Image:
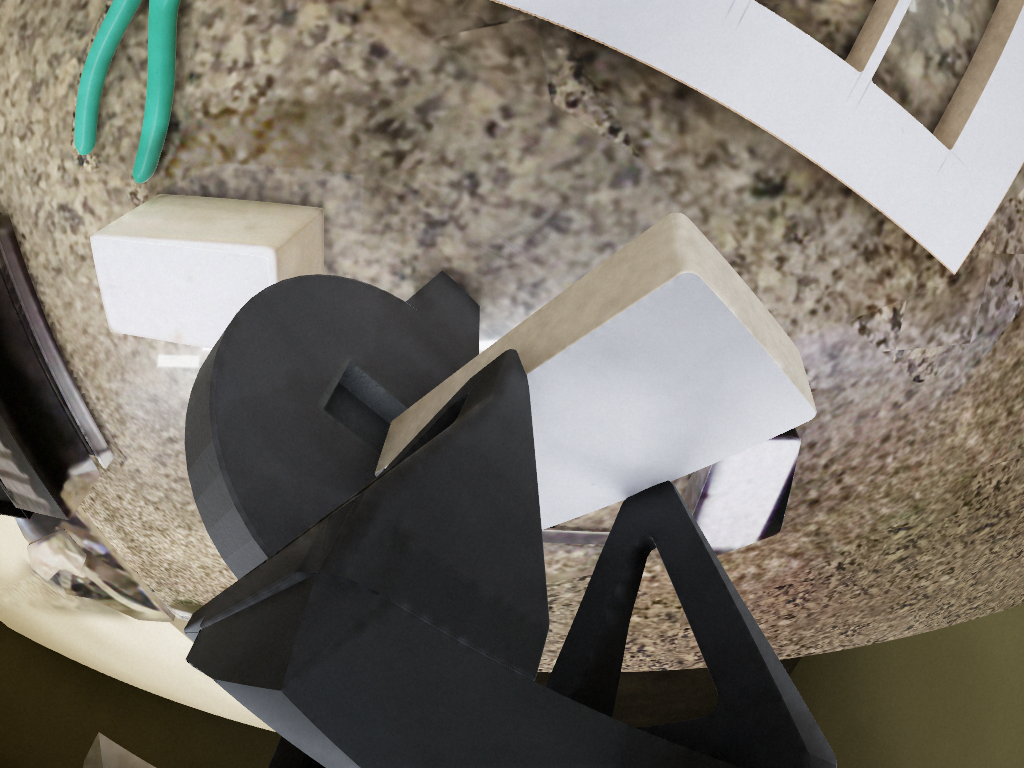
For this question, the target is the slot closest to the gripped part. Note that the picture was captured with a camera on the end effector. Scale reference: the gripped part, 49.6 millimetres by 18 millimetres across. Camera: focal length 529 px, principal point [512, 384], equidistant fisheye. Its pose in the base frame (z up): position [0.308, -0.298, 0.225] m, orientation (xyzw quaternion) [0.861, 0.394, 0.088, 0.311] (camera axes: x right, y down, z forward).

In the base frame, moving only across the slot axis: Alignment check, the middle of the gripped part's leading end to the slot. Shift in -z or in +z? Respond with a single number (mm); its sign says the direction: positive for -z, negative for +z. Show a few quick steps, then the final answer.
Move down in the image ≈ -19.2 mm, along [0.87, 0.00, 0.49]
Move away from the camera ≈ 1.7 mm, along [0.49, 0.00, -0.87]
z: -19.2 × 0.49 + 1.7 × -0.87 = -10.9 mm
Answer: 10.9
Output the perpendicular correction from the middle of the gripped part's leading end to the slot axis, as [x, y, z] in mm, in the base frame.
[-16.0, 0.0, -10.8]
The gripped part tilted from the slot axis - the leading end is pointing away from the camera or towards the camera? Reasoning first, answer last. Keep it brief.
If it were straight, the gripped part would be seen about 51° from end-on
It's seen about 39° from end-on
Its tail end leans 51 - 39 = 12° towards the camera, so its leading end points away from the camera
Answer: away
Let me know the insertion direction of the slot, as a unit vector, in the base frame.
[0.00, -1.00, 0.00]
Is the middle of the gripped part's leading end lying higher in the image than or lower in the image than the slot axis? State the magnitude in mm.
lower, 19.2 mm
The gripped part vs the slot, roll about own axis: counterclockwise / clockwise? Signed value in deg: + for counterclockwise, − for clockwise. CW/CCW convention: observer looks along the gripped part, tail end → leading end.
7
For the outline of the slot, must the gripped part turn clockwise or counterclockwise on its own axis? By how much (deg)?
clockwise, 7°
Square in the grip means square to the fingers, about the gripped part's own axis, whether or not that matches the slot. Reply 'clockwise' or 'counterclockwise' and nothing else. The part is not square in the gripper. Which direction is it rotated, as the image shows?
counterclockwise
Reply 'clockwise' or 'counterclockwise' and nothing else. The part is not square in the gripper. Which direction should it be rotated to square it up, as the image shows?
clockwise
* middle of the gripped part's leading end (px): [449, 485]
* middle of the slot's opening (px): [406, 439]
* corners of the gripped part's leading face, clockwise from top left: [389, 423], [514, 493], [506, 542], [372, 476]
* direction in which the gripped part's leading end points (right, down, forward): [-0.65, 0.42, 0.63]
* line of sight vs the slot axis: 49°
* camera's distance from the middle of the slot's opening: 16.6 cm
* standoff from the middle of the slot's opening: 5.8 mm
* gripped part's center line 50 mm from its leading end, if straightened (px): [581, 407]
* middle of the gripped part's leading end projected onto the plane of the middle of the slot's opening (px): [436, 493]
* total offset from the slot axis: 19.3 mm
